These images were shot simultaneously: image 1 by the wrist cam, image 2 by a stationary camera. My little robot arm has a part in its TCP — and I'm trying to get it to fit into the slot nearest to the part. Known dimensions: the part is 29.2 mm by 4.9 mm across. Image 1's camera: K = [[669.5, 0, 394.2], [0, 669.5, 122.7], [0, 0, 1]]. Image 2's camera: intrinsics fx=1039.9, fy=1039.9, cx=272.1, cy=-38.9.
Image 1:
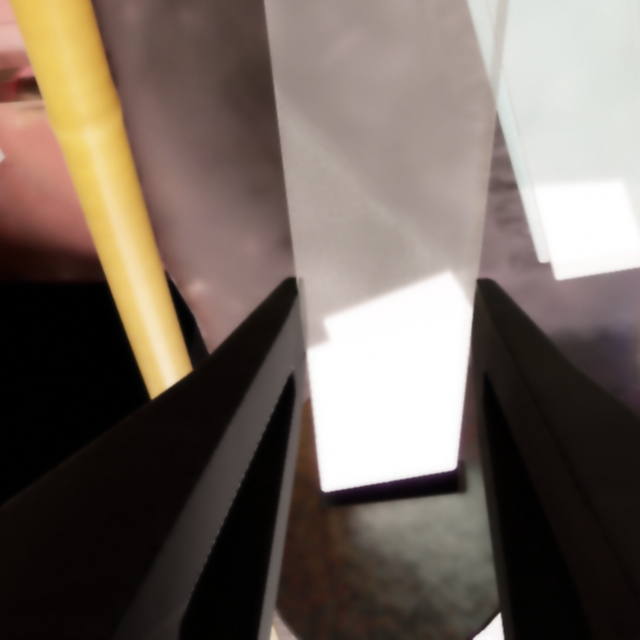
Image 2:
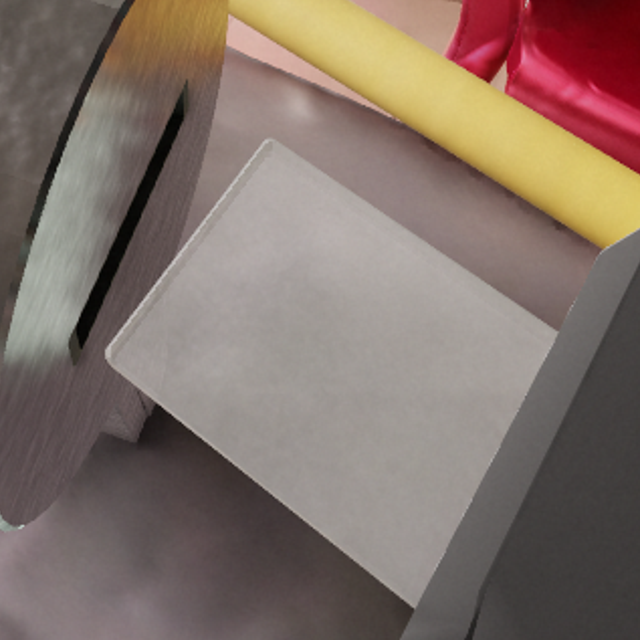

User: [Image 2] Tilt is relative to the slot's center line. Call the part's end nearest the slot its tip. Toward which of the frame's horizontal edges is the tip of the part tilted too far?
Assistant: Toward the top edge
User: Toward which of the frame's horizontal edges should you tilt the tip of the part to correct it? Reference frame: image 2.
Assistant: Toward the bottom edge
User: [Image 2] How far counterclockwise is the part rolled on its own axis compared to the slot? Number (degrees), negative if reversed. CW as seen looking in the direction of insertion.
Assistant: 11
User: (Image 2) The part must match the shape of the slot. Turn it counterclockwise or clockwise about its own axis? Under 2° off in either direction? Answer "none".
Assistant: Clockwise
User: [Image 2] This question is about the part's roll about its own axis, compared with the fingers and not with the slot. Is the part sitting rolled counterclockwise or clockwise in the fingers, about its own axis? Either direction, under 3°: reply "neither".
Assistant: Counterclockwise
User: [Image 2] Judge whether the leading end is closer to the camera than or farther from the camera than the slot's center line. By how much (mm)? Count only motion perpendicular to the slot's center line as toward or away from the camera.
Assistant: 0.5 mm closer
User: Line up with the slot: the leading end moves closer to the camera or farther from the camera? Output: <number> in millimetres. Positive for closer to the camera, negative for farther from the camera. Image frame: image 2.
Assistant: -0.5
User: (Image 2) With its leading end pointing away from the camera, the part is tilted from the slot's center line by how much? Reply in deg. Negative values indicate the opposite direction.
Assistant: 3
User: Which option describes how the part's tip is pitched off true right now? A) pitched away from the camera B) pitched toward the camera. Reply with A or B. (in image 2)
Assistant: A
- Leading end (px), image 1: (388, 469)
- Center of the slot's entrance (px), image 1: (391, 484)
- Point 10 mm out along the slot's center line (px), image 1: (377, 466)
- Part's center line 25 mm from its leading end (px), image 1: (388, 402)
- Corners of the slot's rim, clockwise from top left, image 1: (328, 478), (457, 462), (458, 491), (325, 507)
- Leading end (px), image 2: (190, 244)
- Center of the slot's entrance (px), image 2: (135, 212)
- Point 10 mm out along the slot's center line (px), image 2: (220, 238)
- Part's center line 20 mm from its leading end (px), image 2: (343, 356)
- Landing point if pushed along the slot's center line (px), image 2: (129, 225)
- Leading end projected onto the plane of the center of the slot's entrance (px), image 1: (398, 483)
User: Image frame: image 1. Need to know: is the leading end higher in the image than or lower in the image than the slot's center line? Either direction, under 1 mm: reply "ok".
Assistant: ok
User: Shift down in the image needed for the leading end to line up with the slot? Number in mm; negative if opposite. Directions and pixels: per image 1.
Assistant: 0.2
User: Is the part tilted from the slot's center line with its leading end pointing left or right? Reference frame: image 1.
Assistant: Left
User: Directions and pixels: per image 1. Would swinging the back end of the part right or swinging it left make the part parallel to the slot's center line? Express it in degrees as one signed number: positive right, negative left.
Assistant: -17
